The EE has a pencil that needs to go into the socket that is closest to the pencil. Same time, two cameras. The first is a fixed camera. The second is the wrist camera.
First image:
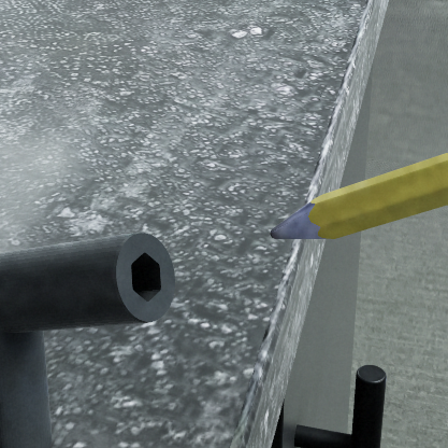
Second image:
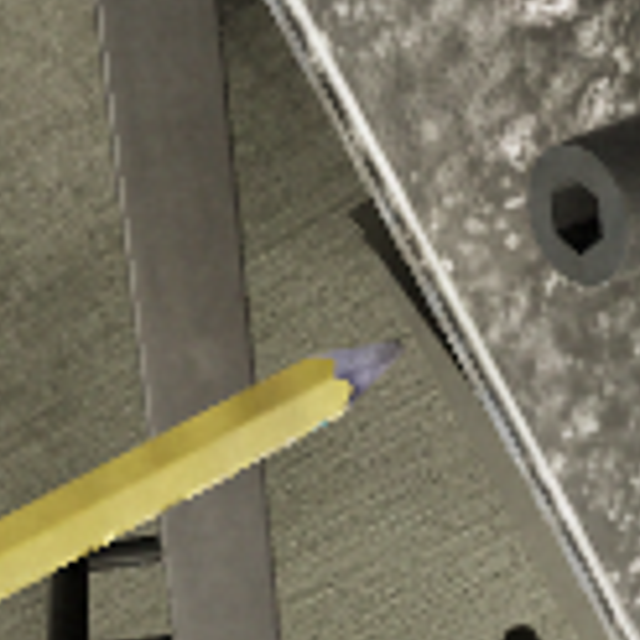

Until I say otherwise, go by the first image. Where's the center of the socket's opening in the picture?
(146, 277)
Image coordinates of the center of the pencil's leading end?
(272, 234)
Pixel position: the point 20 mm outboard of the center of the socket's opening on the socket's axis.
(234, 267)
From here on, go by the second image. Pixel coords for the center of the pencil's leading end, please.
(400, 346)
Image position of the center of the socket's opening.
(575, 215)
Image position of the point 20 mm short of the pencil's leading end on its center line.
(255, 423)
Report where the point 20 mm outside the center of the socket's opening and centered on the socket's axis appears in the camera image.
(421, 273)
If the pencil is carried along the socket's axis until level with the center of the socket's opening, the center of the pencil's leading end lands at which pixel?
(597, 269)
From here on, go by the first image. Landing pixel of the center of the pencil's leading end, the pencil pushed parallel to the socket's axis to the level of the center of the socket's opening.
(158, 249)
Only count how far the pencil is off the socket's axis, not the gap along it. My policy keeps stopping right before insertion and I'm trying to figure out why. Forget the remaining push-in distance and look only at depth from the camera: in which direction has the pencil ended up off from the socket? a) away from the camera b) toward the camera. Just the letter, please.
a
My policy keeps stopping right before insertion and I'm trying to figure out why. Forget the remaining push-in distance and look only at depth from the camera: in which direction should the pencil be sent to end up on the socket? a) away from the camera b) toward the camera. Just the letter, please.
b
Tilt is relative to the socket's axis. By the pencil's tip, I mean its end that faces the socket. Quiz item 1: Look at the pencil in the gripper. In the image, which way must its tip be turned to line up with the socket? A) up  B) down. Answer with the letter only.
A
